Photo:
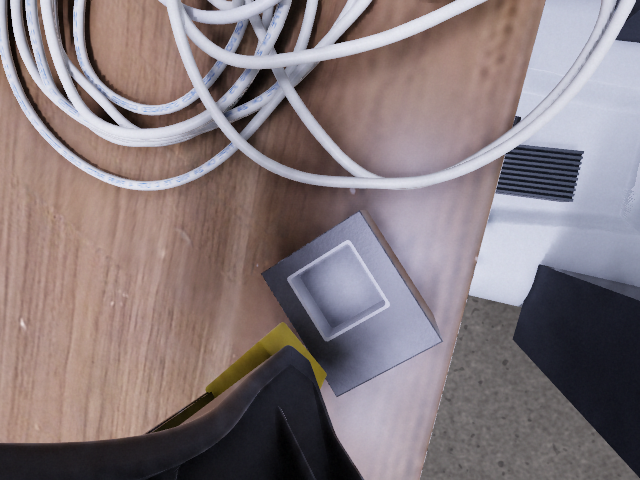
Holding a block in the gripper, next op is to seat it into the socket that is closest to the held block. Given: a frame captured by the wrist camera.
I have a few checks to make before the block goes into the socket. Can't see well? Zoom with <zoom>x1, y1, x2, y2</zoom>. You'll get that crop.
<zoom>100, 170, 410, 480</zoom>
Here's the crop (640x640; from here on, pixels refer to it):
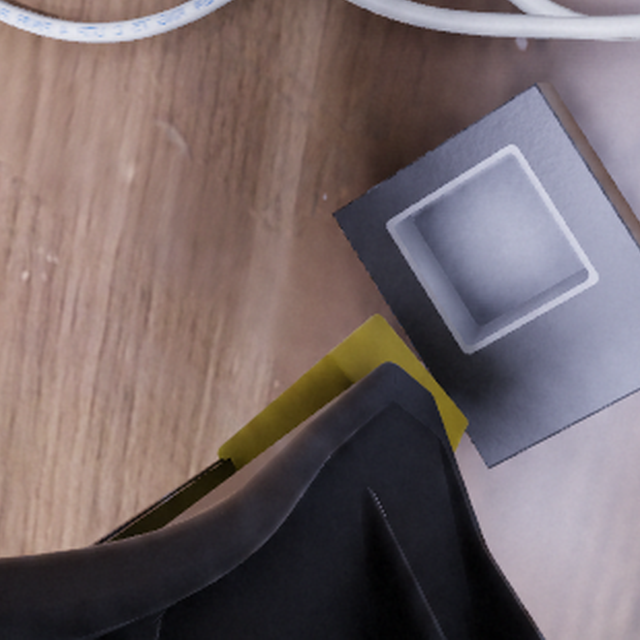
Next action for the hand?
Twist the block 9° clockwise, as seen from its back end. Move the block 19.0 mm right and 26.9 mm toward the top of the picture. Then guide it straight in.
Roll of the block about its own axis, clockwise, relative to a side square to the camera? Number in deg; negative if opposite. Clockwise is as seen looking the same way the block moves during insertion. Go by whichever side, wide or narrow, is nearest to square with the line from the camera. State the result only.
10
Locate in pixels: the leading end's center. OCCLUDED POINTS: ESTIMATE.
[374, 407]
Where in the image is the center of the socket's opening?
[489, 251]
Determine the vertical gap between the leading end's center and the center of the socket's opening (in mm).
10.3 mm
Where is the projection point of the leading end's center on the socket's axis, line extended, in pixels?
[480, 263]
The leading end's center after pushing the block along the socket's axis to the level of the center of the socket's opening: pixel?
[390, 385]
